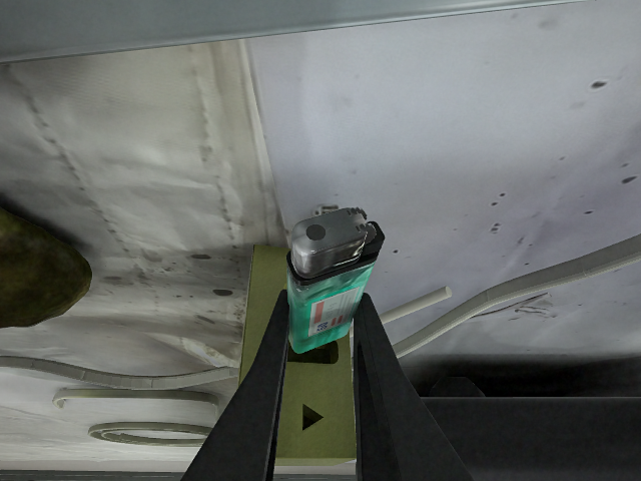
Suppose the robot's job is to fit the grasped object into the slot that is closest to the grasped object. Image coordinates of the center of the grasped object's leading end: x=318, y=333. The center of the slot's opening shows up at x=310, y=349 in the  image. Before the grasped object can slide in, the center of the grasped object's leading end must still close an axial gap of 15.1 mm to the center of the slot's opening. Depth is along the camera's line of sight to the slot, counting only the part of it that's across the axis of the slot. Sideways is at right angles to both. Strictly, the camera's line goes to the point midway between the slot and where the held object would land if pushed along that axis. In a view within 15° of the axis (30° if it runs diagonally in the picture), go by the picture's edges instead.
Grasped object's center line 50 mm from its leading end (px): x=328, y=280
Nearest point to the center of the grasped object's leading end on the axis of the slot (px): x=317, y=338
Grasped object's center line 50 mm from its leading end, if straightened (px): x=353, y=276
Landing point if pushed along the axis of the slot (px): x=311, y=345
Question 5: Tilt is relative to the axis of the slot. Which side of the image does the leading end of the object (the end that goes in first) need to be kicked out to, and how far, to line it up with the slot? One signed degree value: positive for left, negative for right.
6.7°
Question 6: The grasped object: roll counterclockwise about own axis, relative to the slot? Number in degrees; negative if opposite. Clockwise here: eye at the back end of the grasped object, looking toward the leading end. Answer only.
22.2
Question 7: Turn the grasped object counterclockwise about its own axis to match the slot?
No
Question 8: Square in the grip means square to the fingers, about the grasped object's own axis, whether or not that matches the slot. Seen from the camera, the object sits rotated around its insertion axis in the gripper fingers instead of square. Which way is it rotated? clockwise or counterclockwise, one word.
counterclockwise
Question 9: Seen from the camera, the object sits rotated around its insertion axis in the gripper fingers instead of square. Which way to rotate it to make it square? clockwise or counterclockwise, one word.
clockwise
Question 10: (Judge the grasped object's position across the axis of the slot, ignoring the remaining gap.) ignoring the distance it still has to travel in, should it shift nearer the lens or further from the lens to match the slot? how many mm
nearer the lens, 2 mm
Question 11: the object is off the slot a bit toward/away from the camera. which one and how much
away, 2 mm
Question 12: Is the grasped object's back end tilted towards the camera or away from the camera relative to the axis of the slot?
Towards
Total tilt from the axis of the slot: 9.3 degrees
